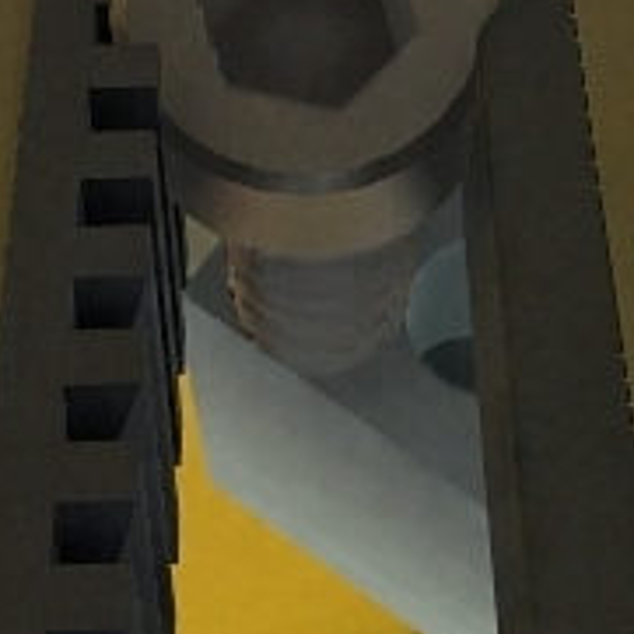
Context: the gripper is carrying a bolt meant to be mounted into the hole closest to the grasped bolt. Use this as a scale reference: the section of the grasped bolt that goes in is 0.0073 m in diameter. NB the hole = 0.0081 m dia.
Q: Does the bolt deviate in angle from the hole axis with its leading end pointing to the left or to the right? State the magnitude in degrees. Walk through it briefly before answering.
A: Leading end at (321, 290)
20 mm back along its center line: (311, 112)
If it were straight, that would be at (319, 107)
The difference has a component of 7.8 px to the left
At about 29.97 px/mm, that's 7.8 / 29.97 = 0.3 mm
Its back end leans asin(0.3 / 20) = 1° that way, so its leading end points to the right
=> right, 1°

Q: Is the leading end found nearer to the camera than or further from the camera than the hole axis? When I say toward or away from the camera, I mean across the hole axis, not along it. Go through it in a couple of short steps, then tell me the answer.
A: Leading end at (321, 290), hole at (489, 314)
Gap along the axis ≈ 17.0 mm
Pushed straight in, it lands at (321, 399)
Its miss has a component of 103.2 px nearer to the camera
Scale that way ≈ 19.98 px/mm
Offset = 103.2 / 19.98 = 5.2 mm
=> nearer

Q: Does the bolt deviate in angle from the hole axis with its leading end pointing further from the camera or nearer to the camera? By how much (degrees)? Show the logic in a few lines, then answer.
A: If it were straight, the bolt would be seen about 18° from end-on
It's seen about 17° from end-on
Its back end leans 18 - 17 = 1° nearer to the camera, so its leading end points further from the camera
=> further, 1°
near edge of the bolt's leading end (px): (310, 376)
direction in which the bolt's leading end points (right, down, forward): [-0.03, 0.27, 0.96]
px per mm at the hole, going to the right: 20.7
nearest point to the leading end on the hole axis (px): (515, 193)
